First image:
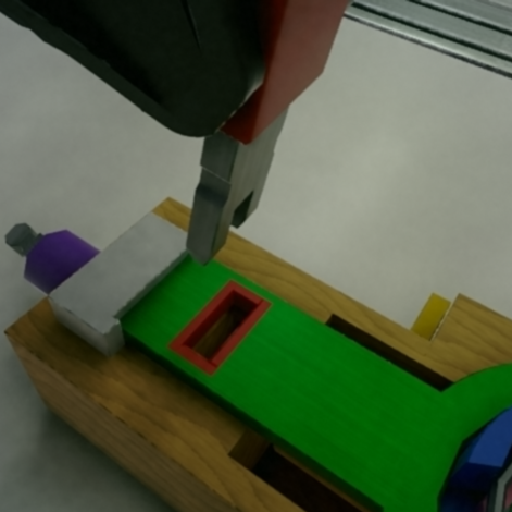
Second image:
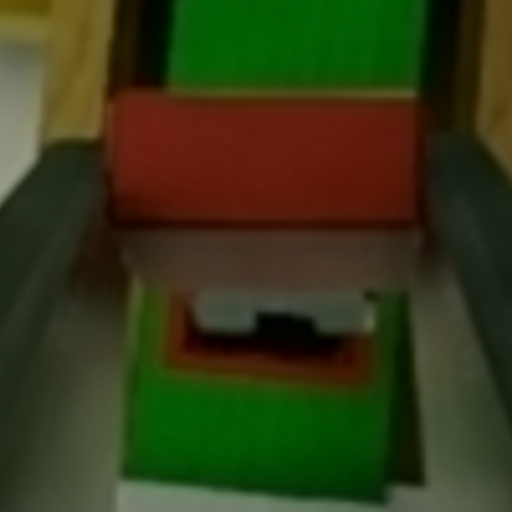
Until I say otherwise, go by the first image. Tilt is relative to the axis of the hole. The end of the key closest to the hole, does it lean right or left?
It leans left.

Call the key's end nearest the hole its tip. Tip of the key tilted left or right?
Left

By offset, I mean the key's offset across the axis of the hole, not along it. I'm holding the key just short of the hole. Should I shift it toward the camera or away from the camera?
I should shift it away from the camera.

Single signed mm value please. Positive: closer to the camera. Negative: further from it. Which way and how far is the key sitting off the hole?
1.5

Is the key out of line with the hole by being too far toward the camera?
Yes

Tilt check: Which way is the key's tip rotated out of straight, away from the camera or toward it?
The tip is rotated 3° away from the camera.

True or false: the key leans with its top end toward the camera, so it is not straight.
True

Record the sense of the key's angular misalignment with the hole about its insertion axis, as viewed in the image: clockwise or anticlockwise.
anticlockwise

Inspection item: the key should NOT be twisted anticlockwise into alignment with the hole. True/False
True
